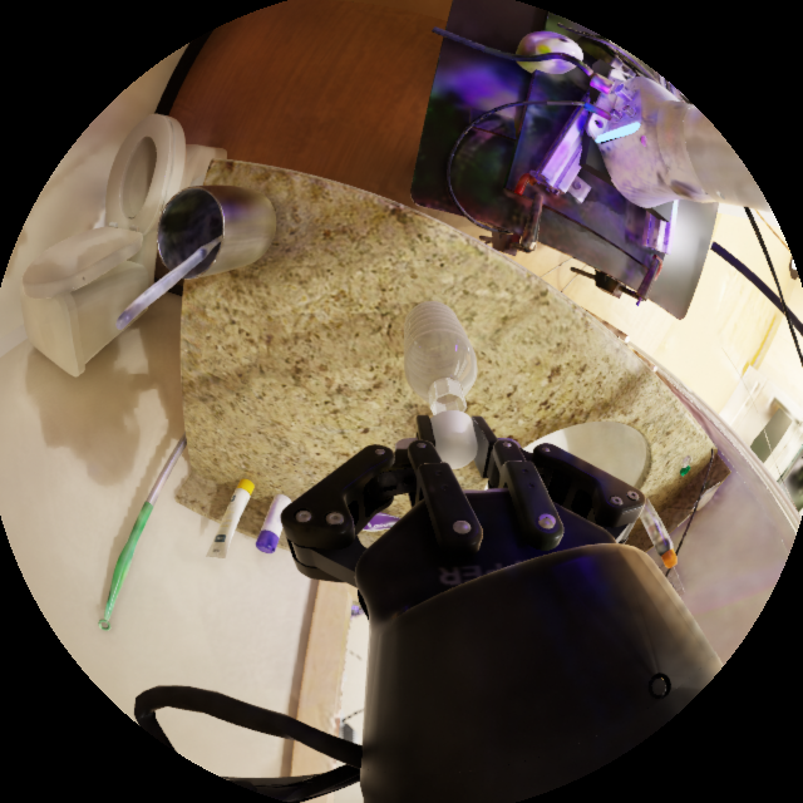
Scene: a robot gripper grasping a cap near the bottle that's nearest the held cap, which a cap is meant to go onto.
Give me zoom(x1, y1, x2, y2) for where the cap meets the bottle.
zoom(380, 340, 510, 470)
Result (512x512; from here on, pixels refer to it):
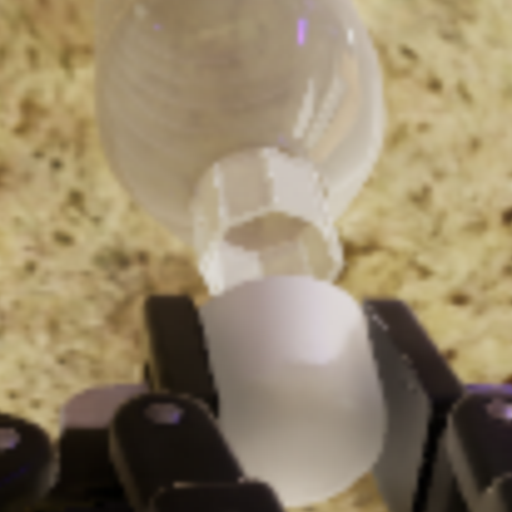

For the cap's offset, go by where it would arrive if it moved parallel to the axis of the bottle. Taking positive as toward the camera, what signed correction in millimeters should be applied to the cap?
+4.5 mm

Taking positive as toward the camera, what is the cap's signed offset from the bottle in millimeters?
-4.5 mm

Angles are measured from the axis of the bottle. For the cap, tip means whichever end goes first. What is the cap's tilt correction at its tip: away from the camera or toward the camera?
The tip needs 7.0° away from the camera.
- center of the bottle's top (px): [271, 265]
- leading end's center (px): [274, 343]
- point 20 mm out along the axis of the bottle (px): [286, 343]
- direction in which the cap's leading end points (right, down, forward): [-0.01, -0.64, 0.76]
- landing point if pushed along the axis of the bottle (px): [264, 289]
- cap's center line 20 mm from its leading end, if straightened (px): [289, 433]
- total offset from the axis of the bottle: 4.9 mm
